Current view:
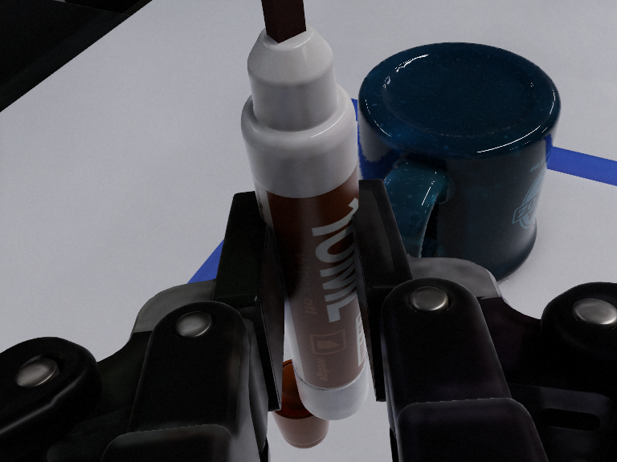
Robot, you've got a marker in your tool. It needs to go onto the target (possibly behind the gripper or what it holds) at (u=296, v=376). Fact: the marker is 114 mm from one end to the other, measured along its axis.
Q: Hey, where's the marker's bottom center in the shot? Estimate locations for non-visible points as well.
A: [333, 387]

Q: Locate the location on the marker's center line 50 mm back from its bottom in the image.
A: [318, 272]

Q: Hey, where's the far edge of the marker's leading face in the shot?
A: [328, 357]

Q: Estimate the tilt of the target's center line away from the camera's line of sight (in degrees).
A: 32 deg

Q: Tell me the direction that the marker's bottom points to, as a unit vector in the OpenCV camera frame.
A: [0.09, 0.64, 0.76]

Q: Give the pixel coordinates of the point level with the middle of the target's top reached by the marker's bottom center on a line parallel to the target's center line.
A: [334, 395]

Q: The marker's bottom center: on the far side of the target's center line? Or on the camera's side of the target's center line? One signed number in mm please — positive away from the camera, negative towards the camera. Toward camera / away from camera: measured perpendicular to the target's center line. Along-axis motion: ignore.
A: -7.1

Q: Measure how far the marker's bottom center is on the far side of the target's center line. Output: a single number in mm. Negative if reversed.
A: -7.1

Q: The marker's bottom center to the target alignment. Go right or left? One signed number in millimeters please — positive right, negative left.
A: -9.3

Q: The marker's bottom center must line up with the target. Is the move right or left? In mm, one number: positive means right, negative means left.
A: -9.3

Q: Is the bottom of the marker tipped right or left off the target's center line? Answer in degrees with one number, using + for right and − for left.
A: 1

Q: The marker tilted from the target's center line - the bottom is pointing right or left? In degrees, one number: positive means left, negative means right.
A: -1

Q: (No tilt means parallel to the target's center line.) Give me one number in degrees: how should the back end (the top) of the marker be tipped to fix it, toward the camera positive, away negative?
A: -4°

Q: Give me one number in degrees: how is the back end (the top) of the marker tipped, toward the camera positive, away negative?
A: +4°

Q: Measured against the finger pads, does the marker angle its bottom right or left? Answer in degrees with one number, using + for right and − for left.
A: 0

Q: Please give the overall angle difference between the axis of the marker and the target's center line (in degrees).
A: 4 deg
